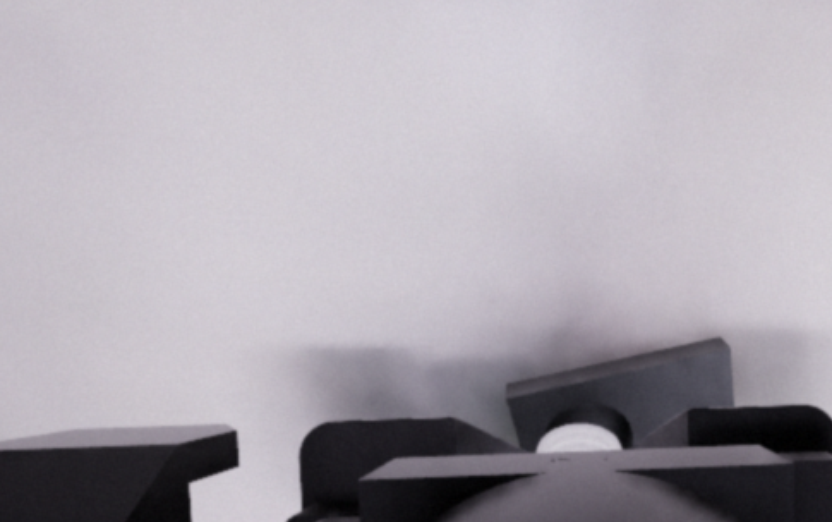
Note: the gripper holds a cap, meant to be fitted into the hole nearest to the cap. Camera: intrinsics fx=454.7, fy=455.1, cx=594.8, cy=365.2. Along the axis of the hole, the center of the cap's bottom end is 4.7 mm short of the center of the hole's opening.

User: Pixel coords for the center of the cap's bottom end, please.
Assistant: [579, 451]
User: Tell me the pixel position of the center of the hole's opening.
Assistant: [588, 443]
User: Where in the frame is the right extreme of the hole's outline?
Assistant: [632, 435]
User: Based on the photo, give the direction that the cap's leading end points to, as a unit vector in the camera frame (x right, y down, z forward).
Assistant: [-0.04, -0.63, 0.77]
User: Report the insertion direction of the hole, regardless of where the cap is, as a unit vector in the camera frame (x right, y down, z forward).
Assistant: [-0.12, -0.41, 0.90]
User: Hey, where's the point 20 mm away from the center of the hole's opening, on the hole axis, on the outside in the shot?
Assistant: [594, 479]
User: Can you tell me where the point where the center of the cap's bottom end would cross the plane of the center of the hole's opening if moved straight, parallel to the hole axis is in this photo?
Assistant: [578, 444]
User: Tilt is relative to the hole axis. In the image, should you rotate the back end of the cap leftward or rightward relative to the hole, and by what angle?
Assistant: Rightward, 6°
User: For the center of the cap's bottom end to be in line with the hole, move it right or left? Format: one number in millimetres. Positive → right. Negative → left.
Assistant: +4
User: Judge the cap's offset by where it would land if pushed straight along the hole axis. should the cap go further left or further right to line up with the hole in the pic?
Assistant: further right
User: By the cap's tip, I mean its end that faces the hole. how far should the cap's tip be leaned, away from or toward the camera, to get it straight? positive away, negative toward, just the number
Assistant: +14°
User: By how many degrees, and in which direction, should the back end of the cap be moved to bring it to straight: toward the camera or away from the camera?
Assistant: 14°, toward the camera
